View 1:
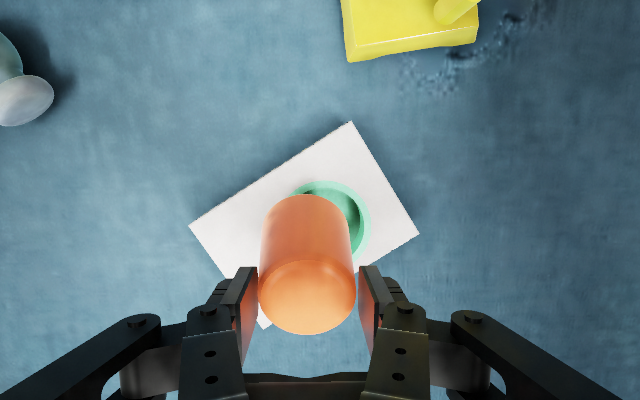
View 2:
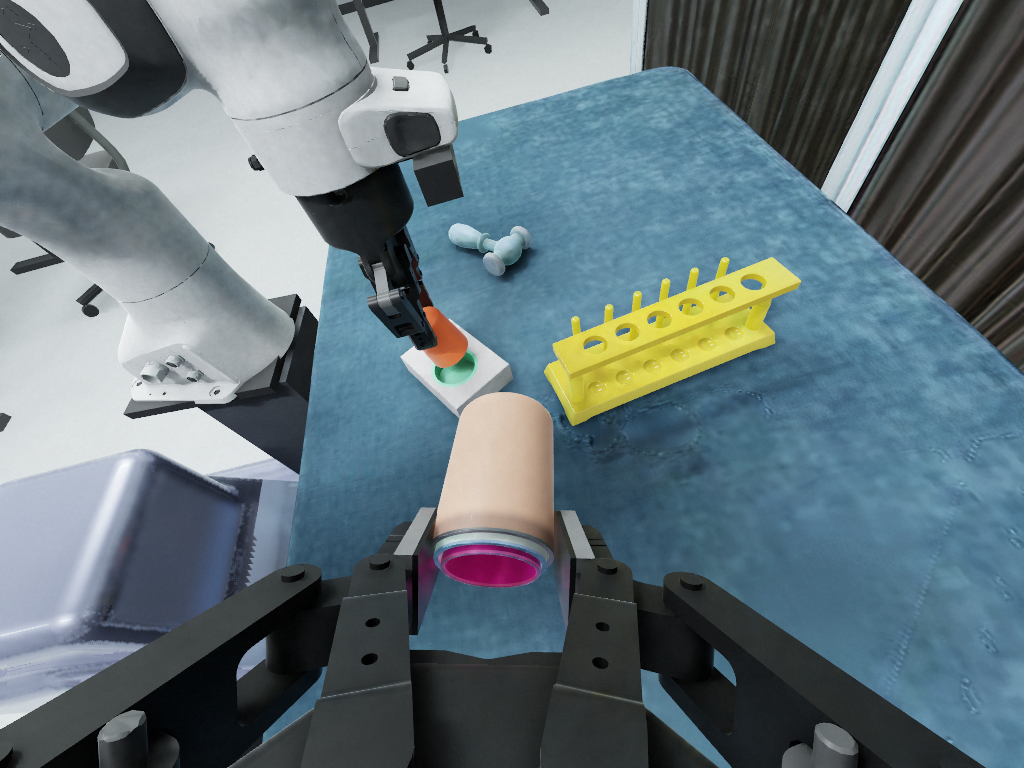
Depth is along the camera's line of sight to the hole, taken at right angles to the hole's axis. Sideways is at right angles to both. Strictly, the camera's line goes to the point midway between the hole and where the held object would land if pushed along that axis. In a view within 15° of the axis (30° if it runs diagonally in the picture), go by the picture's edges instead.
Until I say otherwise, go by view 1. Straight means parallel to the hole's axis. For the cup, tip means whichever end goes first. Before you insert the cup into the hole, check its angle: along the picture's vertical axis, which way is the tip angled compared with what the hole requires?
Up

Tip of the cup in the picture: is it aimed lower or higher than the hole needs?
higher

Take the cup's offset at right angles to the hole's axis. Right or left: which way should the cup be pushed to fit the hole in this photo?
It should be pushed to the right.

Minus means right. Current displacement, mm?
11 mm

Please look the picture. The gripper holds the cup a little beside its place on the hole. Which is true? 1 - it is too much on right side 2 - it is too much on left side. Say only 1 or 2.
2

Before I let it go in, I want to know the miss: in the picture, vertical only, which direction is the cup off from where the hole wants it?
Up

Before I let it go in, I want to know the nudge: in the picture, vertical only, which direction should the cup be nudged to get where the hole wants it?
Down

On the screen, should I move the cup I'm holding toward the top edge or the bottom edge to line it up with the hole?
bottom
